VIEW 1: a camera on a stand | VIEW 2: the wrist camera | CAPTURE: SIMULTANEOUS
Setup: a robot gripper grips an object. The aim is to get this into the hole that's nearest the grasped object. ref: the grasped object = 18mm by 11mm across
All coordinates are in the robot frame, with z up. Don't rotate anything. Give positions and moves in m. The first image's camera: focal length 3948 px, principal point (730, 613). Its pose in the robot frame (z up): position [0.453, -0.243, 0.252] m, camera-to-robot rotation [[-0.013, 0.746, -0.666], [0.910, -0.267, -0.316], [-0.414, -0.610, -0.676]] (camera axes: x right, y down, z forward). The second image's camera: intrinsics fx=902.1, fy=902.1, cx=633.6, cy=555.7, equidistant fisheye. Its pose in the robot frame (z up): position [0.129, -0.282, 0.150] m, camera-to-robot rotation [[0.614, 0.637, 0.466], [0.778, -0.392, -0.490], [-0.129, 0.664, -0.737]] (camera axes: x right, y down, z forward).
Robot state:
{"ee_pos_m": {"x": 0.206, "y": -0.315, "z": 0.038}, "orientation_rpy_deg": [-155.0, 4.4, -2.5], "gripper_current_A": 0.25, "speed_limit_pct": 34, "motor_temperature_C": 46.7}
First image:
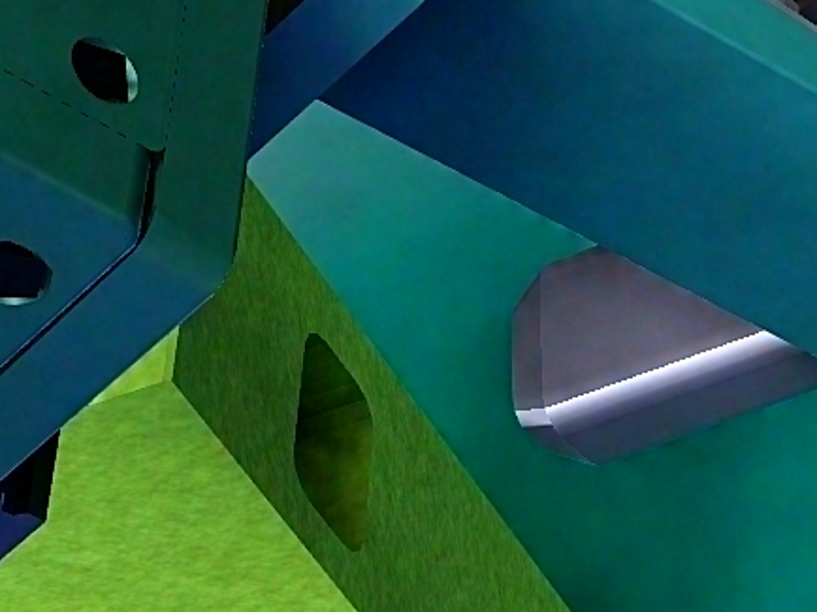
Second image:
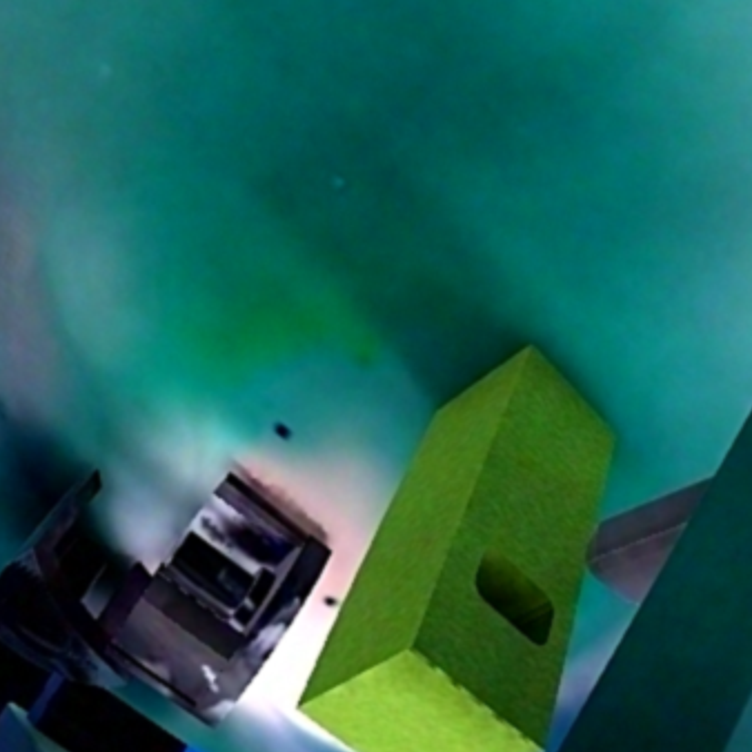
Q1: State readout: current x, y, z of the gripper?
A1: {"x": 0.206, "y": -0.315, "z": 0.038}

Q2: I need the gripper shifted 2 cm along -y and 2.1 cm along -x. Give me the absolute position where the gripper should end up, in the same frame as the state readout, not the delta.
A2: {"x": 0.185, "y": -0.335, "z": 0.038}

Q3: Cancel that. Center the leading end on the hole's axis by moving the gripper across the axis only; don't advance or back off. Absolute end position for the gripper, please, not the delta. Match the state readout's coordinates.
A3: {"x": 0.203, "y": -0.315, "z": 0.036}
